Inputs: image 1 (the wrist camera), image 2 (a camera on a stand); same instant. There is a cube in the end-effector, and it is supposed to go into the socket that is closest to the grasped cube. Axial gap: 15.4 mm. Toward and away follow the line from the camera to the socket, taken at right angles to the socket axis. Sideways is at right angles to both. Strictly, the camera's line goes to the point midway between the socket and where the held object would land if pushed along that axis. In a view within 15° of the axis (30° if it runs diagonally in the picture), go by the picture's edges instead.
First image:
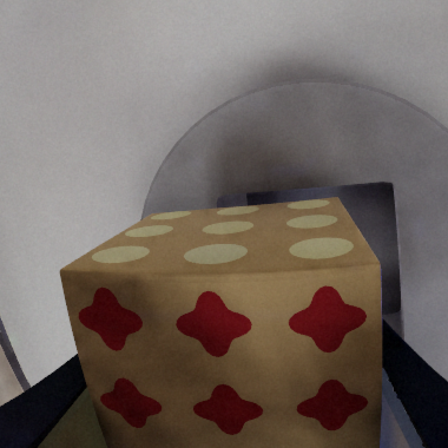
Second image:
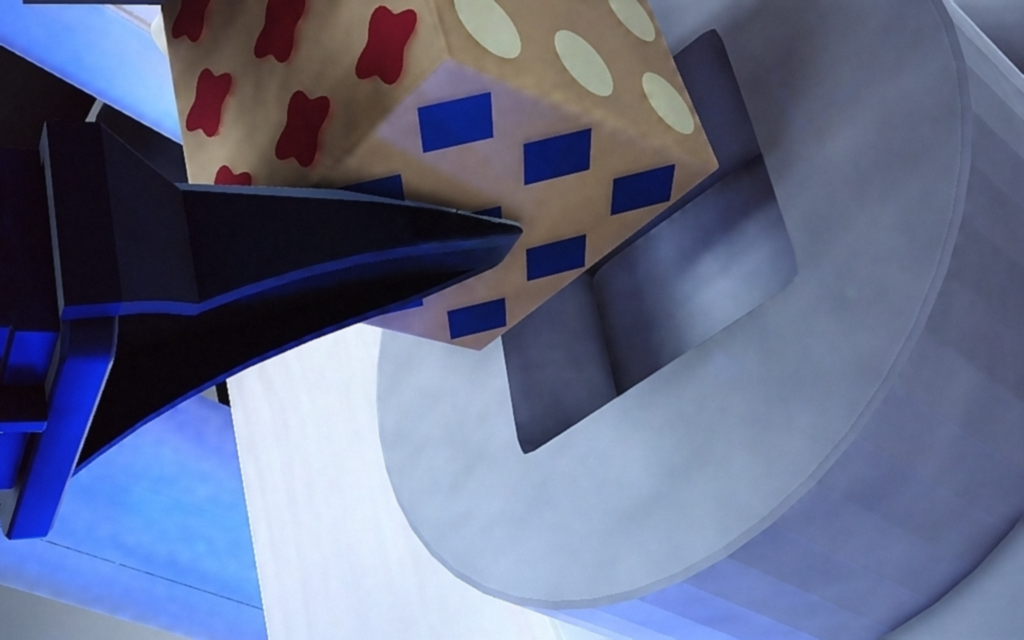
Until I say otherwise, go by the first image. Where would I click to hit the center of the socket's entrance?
[310, 277]
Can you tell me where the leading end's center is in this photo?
[252, 293]
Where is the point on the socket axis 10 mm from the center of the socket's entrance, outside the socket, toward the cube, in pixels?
[304, 287]
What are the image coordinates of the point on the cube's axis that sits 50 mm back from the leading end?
[232, 388]
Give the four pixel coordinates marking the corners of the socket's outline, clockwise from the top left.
[213, 195], [394, 178], [405, 350], [236, 353]
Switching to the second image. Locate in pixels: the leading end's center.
[548, 136]
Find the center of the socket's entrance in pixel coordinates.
[619, 237]
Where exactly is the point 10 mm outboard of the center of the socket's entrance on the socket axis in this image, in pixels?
[581, 212]
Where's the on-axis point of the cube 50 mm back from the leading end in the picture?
[320, 43]
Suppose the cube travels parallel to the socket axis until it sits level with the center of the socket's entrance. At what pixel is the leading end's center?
[606, 175]
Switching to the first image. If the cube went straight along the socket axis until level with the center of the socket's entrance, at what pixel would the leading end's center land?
[266, 277]
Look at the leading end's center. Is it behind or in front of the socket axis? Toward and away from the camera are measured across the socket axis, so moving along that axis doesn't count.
behind
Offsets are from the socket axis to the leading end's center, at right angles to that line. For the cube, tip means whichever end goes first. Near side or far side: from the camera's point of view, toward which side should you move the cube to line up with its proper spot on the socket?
Near side
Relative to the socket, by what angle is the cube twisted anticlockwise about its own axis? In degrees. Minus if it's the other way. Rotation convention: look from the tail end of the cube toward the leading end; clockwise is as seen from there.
-1
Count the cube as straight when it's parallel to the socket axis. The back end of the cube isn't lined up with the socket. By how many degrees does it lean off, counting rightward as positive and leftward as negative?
+12°
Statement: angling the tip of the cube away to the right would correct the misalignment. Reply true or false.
true
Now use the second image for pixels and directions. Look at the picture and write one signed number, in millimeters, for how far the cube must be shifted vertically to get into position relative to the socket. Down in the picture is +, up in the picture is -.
+7.9 mm
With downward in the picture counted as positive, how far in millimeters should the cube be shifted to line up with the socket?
+7.9 mm
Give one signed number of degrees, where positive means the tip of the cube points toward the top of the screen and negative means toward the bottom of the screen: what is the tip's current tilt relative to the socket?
9
